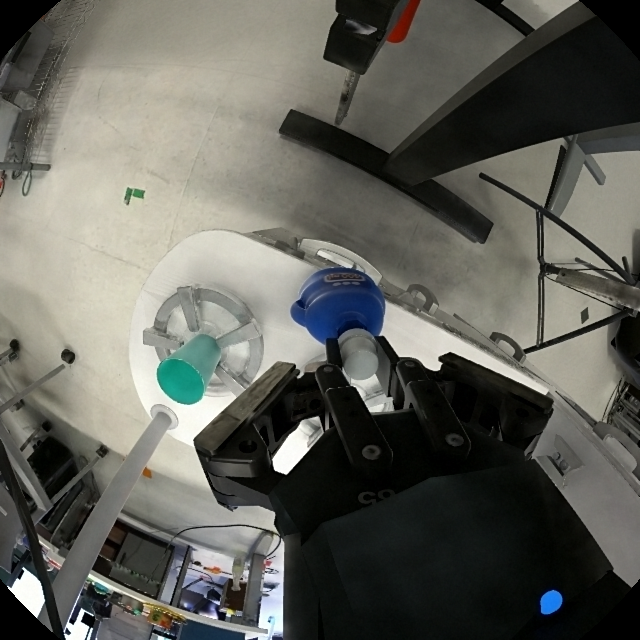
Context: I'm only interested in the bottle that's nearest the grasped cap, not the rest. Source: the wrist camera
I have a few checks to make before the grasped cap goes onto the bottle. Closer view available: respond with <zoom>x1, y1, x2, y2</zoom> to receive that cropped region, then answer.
<zoom>300, 300, 400, 400</zoom>
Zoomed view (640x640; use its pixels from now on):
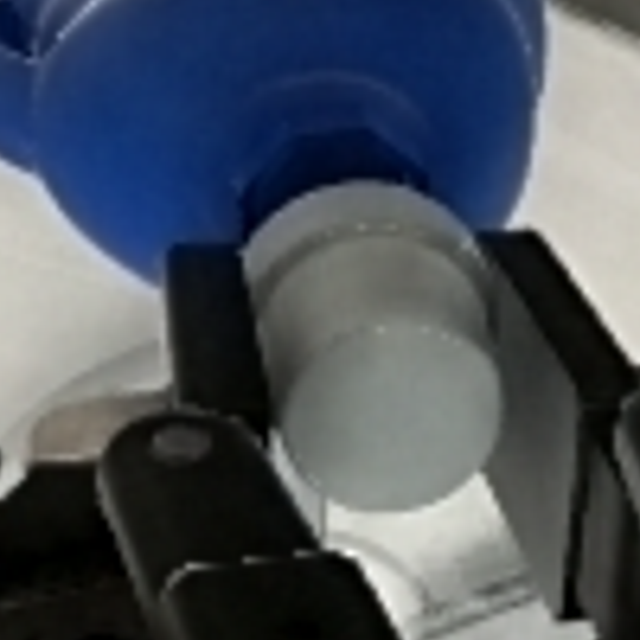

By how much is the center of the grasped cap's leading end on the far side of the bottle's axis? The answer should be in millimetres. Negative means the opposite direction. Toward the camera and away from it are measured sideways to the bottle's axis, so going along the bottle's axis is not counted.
5.9

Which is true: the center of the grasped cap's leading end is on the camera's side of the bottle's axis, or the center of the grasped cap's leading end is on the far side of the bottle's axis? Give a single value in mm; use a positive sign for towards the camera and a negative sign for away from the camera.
-5.9

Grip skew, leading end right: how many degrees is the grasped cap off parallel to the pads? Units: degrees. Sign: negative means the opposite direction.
2

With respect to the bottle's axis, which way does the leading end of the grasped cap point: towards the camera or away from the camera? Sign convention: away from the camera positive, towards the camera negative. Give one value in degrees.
0
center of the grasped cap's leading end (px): (357, 301)
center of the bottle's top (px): (337, 220)
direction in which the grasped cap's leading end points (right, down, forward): [-0.01, -0.34, 0.94]
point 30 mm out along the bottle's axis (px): (378, 361)
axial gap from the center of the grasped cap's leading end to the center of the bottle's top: 6.4 mm
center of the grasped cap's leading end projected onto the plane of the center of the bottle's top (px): (349, 274)
